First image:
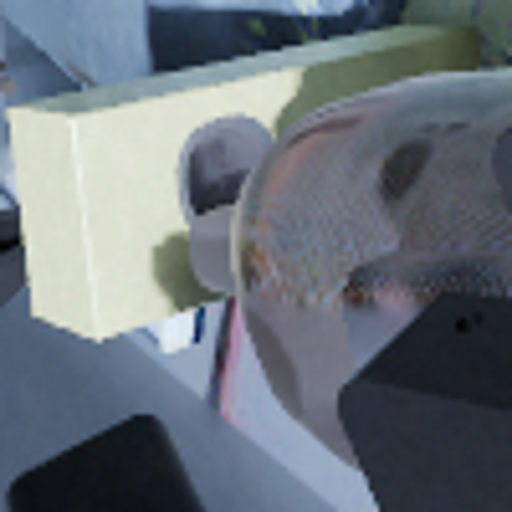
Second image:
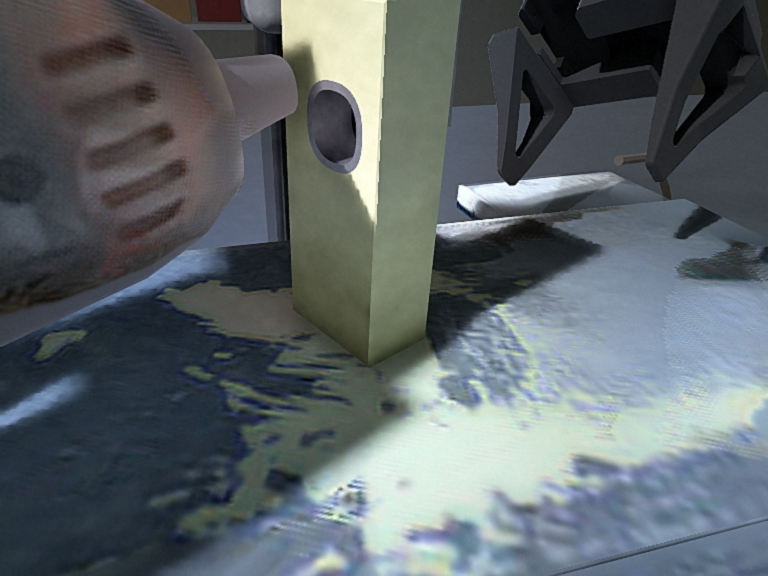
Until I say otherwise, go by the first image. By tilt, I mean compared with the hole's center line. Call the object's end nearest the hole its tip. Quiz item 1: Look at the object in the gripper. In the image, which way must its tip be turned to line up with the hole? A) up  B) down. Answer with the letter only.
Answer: A
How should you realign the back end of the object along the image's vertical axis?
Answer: Tilt it down
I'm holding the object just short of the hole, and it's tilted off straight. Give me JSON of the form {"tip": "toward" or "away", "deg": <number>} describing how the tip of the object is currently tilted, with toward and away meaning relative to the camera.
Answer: {"tip": "toward", "deg": 4}
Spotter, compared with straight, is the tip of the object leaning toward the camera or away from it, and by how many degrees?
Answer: Toward the camera, 4°
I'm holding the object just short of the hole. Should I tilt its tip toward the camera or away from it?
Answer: Away from the camera.
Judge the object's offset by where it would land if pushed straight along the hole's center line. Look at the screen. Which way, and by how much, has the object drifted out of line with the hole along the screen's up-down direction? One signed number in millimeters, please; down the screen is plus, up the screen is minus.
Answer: +14.3 mm
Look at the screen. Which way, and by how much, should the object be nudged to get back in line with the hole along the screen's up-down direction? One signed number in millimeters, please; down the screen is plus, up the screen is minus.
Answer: -14.3 mm
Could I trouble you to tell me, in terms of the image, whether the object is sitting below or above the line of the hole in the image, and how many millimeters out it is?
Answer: Below, 14.3 mm
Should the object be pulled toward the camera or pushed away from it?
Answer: pushed
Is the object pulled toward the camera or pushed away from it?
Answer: pulled
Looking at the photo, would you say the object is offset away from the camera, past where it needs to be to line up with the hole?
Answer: No
